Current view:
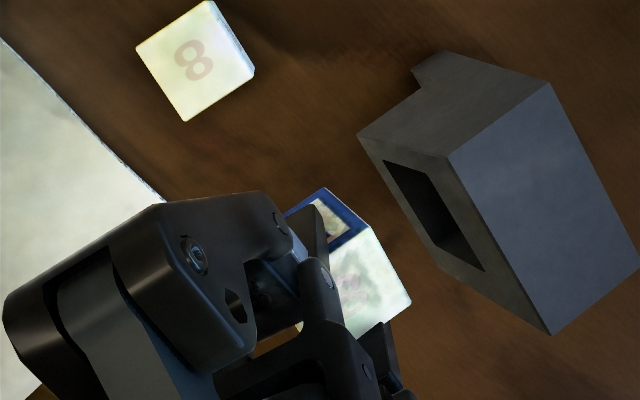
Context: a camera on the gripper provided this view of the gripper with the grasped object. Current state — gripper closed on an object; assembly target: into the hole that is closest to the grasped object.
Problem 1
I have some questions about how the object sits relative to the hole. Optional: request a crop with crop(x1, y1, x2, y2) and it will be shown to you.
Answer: crop(260, 90, 520, 350)
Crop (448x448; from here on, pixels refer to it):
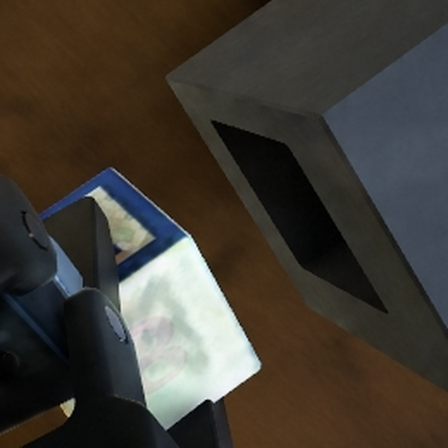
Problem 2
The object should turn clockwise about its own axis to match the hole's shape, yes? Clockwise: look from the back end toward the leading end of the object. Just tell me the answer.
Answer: no
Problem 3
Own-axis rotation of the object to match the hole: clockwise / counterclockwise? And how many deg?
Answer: counterclockwise, 14°
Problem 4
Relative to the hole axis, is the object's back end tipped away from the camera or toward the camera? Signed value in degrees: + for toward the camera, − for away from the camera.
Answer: 1
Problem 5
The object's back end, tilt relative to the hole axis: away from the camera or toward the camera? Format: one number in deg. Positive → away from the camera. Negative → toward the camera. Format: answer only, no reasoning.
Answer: -1
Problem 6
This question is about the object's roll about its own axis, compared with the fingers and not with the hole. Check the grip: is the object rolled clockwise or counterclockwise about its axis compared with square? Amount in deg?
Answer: clockwise, 10°
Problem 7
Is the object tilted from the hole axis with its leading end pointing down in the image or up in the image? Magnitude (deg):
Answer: down, 1°
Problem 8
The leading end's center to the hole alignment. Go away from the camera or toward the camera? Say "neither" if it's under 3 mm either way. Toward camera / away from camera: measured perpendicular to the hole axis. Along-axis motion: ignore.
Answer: away
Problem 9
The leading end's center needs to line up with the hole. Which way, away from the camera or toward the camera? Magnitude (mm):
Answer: away, 10.0 mm
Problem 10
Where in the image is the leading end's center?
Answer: (185,263)
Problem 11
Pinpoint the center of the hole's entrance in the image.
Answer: (294,212)
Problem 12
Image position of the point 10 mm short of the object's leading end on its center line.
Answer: (136,298)
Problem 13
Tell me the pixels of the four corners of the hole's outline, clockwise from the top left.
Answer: (208,118), (287,144), (390,316), (300,267)
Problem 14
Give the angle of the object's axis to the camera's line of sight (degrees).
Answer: 81°
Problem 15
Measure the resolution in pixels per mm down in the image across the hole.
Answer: 5.8
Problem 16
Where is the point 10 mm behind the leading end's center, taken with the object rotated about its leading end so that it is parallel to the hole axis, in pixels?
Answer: (137,299)
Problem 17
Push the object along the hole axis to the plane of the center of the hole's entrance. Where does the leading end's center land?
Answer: (292,185)
